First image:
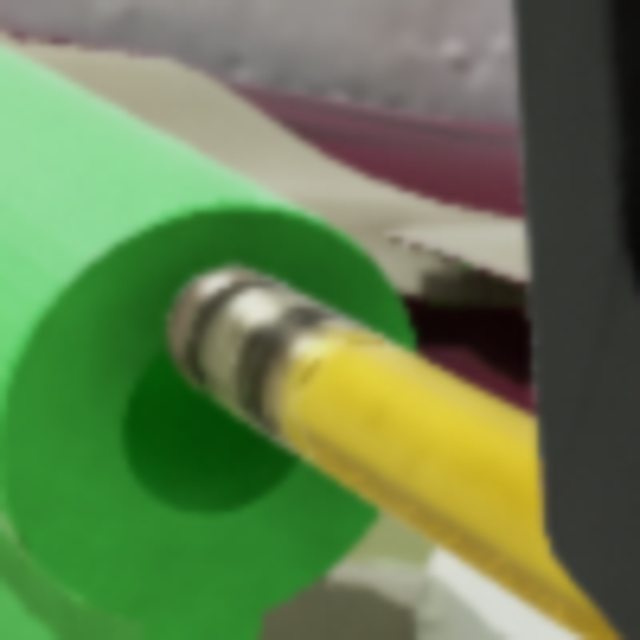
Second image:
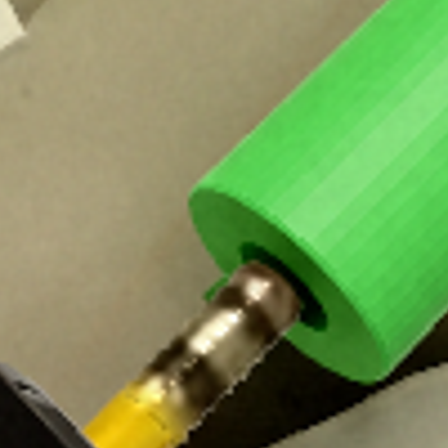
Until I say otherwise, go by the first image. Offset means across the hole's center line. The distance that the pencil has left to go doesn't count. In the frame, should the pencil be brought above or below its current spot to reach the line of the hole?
Below
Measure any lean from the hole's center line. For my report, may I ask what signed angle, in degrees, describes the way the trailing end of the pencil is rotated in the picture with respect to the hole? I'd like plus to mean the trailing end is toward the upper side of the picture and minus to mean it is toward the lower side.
+2°
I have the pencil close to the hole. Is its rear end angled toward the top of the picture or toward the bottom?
Top
